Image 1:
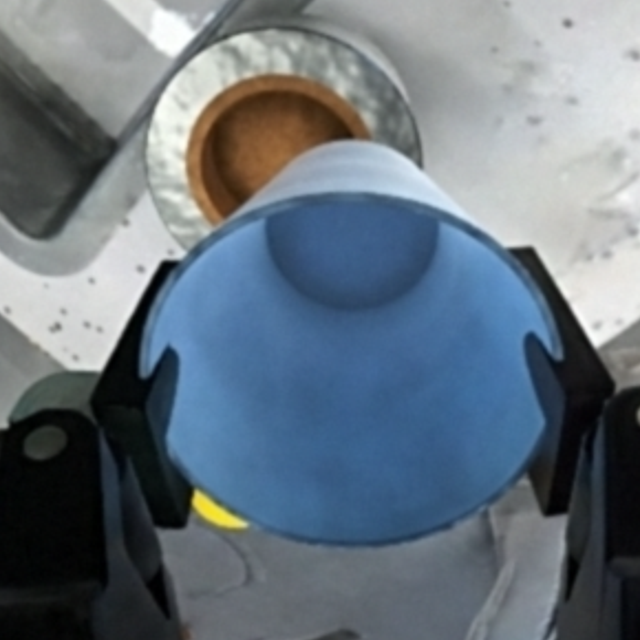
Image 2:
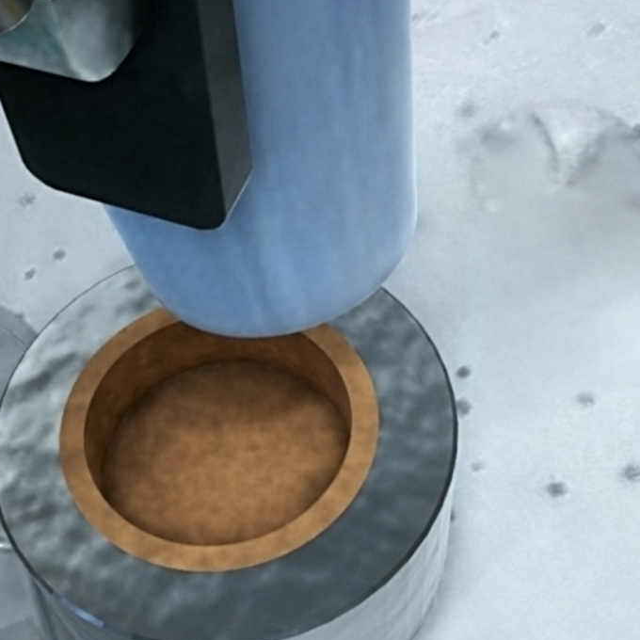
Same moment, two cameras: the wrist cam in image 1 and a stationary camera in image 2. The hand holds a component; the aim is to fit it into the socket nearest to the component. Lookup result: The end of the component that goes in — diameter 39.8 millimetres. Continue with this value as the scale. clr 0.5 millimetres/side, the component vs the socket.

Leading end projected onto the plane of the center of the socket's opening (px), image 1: (353, 185)
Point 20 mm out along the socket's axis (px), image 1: (268, 200)

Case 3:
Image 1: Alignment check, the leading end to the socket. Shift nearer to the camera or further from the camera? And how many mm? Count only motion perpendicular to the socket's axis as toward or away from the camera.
Nearer, 0.2 mm
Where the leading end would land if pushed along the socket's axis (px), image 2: (289, 338)

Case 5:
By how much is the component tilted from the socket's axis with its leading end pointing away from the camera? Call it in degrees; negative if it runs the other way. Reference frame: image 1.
7.5

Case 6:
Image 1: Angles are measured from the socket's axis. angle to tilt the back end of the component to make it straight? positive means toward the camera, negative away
-7.5°
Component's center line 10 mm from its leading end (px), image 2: (260, 179)
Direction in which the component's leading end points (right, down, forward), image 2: [0.29, 0.57, 0.77]
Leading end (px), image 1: (352, 228)
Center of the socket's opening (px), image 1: (279, 170)
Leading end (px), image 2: (276, 232)
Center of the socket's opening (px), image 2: (215, 422)

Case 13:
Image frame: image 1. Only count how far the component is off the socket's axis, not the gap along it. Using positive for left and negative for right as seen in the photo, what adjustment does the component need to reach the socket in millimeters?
+18.5 mm

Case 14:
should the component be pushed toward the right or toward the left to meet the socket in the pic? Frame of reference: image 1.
toward the left
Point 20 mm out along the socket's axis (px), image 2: (195, 347)
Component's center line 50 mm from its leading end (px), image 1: (351, 336)
